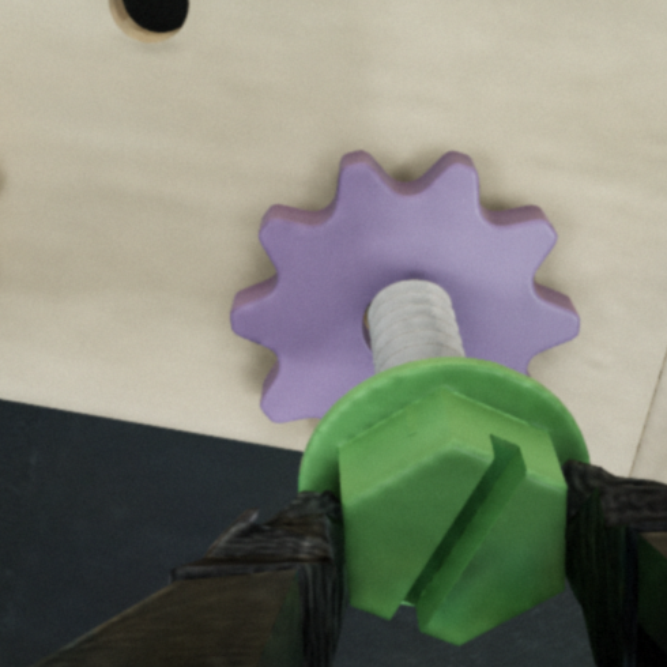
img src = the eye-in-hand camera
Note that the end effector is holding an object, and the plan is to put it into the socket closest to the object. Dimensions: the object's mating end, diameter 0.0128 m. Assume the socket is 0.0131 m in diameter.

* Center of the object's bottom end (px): (413, 308)
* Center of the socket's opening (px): (404, 326)
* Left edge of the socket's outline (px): (362, 332)
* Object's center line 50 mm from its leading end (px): (452, 500)
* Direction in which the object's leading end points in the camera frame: [-0.02, -0.45, 0.89]
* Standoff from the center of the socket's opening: 4.1 mm
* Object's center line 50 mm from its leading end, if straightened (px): (437, 457)
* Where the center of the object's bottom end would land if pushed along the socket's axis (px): (412, 299)
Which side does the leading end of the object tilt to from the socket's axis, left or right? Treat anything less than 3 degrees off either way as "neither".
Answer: neither
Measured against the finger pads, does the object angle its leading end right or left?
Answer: Left
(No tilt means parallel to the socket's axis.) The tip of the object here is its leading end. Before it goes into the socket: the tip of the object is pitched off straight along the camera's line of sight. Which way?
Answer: Toward the lens
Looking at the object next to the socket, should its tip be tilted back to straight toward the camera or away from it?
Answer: Its tip should be tilted back away from the camera.
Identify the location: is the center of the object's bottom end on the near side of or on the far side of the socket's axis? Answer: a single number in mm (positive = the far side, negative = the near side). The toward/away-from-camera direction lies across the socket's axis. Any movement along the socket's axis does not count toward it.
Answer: -4.2
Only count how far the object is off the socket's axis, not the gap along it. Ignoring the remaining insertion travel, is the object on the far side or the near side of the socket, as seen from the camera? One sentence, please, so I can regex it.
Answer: It is on the near side.
